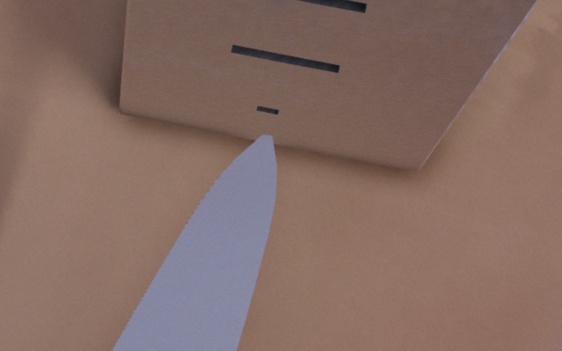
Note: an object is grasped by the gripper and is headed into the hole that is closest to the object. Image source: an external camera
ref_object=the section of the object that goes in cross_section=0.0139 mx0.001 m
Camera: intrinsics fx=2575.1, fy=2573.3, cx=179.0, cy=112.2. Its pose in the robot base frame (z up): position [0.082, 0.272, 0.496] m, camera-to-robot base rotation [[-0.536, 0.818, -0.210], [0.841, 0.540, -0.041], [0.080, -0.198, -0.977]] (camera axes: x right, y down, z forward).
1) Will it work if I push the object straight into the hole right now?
No. Swing the object's back end 12° to the right and 3° further from the camera, pivoting on its leading end. Turn it 9° anticlockwise, as seen from its back end. Shift the object 10.0 mm further from the camera. Then slide it straight in.
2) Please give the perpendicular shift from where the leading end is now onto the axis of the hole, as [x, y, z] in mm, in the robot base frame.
[-0.5, 1.2, -9.9]
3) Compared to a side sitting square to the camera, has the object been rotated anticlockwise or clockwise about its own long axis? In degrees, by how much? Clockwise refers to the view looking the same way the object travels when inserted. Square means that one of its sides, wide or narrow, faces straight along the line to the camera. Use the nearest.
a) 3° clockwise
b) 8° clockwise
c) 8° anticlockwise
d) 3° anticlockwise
b
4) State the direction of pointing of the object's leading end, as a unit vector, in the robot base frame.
[-0.99, -0.17, -0.04]
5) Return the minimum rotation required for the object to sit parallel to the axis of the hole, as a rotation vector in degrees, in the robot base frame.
[-1, 2, 12]
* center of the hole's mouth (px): (285, 59)
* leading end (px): (268, 135)
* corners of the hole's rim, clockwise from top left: (232, 44), (341, 65), (338, 73), (230, 52)
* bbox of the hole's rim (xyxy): [230, 44, 341, 73]
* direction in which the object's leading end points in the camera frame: [0.39, -0.89, 0.25]
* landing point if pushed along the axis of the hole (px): (285, 44)
